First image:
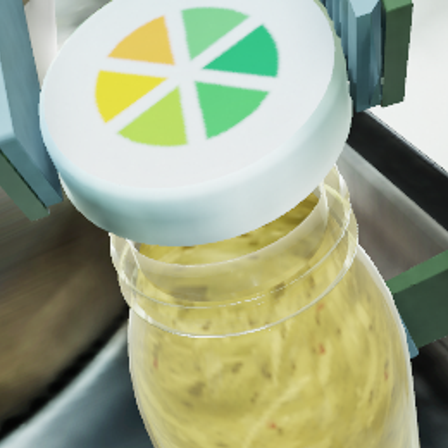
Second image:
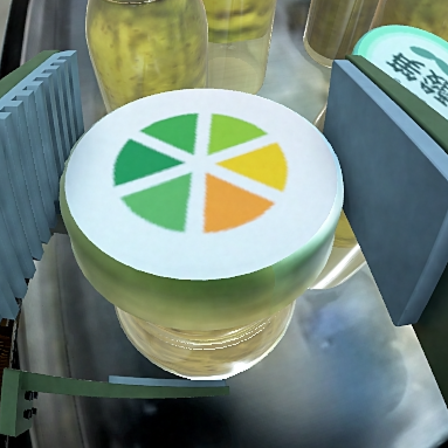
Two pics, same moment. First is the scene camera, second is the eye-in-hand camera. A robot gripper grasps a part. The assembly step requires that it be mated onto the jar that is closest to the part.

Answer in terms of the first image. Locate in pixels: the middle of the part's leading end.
x=198, y=125
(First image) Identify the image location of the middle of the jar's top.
x=218, y=194
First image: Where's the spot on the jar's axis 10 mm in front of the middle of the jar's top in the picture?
x=205, y=149
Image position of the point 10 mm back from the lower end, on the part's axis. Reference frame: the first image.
x=186, y=83
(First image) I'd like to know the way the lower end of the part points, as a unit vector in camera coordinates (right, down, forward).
[0.26, 0.48, 0.84]
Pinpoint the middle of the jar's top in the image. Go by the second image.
x=202, y=241
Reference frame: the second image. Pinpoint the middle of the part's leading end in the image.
x=202, y=209
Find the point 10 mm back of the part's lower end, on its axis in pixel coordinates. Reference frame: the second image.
x=200, y=173
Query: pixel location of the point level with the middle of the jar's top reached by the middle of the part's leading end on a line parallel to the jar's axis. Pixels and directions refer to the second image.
x=202, y=237
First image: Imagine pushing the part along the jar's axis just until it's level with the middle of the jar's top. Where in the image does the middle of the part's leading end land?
x=218, y=196
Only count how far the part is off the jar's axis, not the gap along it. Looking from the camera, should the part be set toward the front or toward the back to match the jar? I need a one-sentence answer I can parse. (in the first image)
It should be set toward the back.
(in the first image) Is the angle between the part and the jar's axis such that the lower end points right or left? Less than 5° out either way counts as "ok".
ok
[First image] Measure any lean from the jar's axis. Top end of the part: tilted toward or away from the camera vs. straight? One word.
toward
